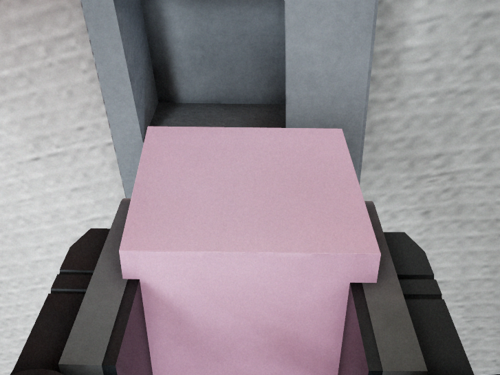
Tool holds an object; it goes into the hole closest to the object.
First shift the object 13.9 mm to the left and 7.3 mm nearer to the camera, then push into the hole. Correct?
No. Swing the object's rear end 2° to the left and 6° further from the camera, pivoting on its leading end. Then make that move, and guide it straight in.

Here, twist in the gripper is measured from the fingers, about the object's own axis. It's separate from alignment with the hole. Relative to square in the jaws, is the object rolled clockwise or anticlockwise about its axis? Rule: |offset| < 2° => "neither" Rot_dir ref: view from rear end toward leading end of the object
neither

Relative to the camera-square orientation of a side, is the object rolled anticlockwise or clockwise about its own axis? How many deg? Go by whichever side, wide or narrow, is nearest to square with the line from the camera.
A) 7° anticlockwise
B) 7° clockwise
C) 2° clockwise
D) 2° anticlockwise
D

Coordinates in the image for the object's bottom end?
[247, 207]

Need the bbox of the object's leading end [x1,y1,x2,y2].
[148, 125, 344, 276]

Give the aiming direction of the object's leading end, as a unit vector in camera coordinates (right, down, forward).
[0.02, -0.56, 0.83]

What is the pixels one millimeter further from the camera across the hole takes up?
3.8

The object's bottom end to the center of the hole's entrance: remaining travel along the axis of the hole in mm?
34.9 mm

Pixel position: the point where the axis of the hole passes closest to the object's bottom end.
[181, 164]

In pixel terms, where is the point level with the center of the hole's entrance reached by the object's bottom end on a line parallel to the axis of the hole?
[257, 115]
